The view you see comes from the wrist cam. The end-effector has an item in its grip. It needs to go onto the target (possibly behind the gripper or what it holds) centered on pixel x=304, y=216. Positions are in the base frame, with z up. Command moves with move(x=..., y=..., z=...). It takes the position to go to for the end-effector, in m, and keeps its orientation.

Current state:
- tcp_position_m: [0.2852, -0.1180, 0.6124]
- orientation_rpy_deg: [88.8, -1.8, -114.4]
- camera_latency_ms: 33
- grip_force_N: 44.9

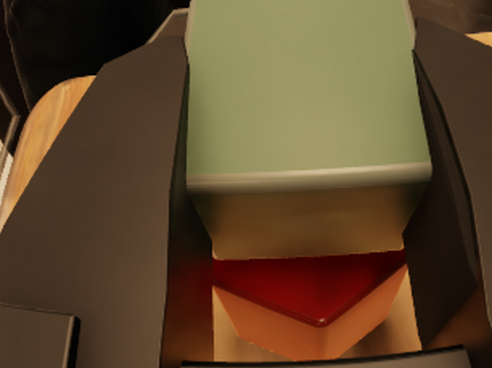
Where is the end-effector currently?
[0.2852, -0.1180, 0.6124]

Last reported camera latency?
33 ms
